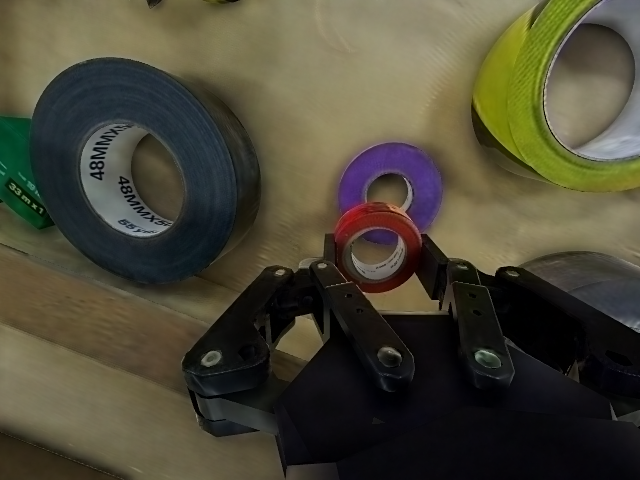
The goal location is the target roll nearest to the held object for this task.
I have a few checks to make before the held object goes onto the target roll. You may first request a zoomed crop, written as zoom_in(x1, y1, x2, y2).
zoom_in(260, 100, 500, 340)
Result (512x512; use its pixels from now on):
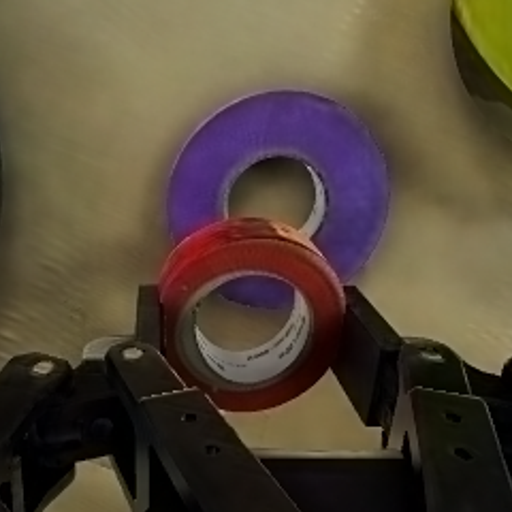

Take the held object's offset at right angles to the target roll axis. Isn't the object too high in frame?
No

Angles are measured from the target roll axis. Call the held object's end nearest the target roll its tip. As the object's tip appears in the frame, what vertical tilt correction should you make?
Tip tilted down

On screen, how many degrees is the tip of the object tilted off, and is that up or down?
7°, up

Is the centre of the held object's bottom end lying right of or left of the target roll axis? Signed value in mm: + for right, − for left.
-12.3

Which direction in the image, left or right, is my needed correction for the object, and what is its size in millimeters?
Right, 12.3 mm

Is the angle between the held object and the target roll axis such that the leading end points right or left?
Left

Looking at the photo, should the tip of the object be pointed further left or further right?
It should be pointed further right.
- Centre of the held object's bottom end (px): (241,303)
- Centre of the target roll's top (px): (276,206)
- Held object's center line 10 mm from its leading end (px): (246,319)
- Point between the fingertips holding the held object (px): (241,311)
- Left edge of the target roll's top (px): (166,204)
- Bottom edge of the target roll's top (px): (268,310)
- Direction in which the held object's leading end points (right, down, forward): [0.02, -0.43, 0.90]
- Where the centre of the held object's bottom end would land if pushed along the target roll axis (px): (235,267)
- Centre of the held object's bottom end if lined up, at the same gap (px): (291,231)
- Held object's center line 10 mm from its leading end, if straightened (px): (243,315)
